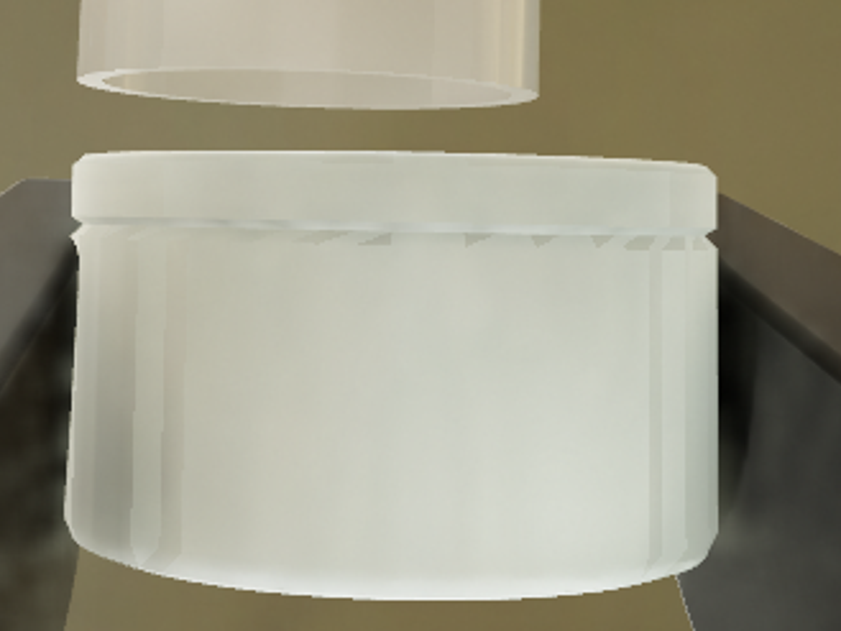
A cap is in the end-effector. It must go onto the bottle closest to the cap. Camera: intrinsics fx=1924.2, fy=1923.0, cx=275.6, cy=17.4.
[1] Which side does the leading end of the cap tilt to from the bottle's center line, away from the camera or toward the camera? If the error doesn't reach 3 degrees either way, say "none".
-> none

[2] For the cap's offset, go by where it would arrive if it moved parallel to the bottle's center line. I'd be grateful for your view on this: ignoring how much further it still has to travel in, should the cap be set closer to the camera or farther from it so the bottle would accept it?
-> farther

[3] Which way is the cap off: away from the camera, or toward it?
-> toward

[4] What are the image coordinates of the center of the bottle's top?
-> (307, 91)

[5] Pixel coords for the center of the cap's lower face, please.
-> (391, 162)

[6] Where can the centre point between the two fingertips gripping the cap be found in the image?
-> (335, 272)

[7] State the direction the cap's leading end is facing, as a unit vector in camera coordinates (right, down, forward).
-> [0.02, -0.99, 0.10]

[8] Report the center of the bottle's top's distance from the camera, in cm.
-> 10.4 cm

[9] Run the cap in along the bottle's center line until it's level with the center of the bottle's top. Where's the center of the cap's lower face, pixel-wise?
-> (394, 85)

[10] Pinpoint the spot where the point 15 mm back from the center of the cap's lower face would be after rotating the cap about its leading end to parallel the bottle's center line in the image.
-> (381, 461)
